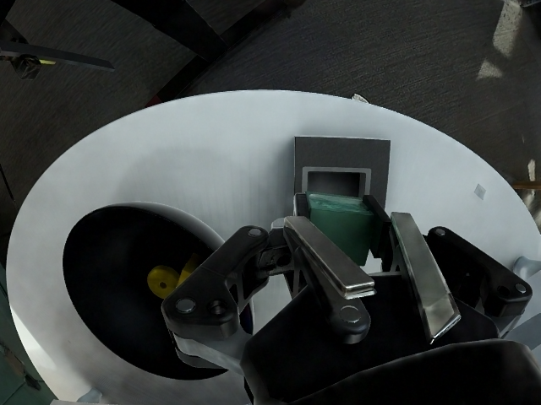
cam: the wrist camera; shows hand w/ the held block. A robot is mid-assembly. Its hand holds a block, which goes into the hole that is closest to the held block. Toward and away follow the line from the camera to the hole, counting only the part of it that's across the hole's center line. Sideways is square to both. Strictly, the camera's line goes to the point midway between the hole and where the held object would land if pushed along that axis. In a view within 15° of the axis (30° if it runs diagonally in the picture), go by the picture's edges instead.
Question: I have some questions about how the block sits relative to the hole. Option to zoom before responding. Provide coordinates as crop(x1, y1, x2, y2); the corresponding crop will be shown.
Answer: crop(230, 130, 380, 280)
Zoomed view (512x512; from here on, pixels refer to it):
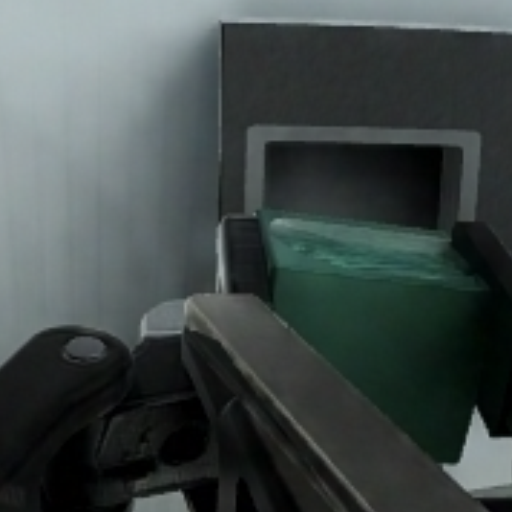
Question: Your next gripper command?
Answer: Roll the block 7° anticlockwise, as seen from its tail end. Move the block 10 mm to the right and 3 mm nearer to the camera. Then push it straight in.
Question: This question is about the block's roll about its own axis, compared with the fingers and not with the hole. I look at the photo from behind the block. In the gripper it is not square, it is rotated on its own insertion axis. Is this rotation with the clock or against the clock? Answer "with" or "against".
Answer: with
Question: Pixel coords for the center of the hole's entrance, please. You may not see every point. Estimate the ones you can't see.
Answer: (361, 227)
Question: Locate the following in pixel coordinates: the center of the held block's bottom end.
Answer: (338, 296)
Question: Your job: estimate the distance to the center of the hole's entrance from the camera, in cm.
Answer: 20.4 cm
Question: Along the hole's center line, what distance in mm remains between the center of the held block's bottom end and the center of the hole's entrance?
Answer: 24 mm
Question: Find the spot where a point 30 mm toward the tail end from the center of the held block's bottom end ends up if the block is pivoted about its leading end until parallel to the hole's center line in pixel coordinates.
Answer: (360, 359)
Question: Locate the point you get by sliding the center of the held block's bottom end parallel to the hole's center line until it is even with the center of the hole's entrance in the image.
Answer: (324, 259)
